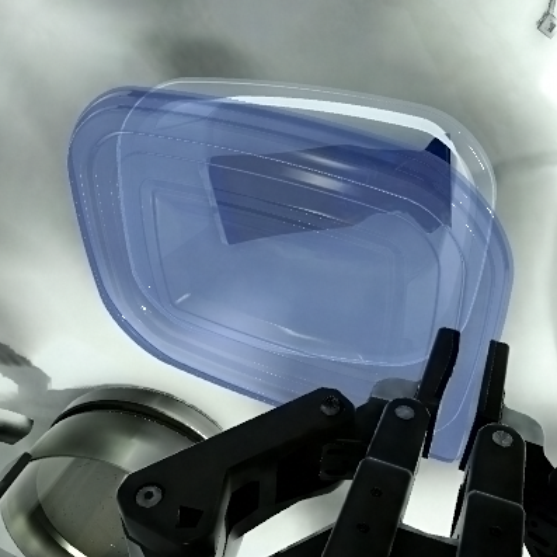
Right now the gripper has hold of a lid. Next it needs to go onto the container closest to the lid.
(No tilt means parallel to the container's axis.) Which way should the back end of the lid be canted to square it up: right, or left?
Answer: It should be canted right.

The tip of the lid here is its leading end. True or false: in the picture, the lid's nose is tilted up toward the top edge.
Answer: True

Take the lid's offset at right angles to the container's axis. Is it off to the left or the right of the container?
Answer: right

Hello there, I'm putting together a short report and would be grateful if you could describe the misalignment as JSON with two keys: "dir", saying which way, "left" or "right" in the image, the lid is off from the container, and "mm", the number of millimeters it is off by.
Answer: {"dir": "right", "mm": 1}

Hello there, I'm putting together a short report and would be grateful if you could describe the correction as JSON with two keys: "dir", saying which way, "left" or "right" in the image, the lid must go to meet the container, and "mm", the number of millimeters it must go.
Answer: {"dir": "left", "mm": 1}
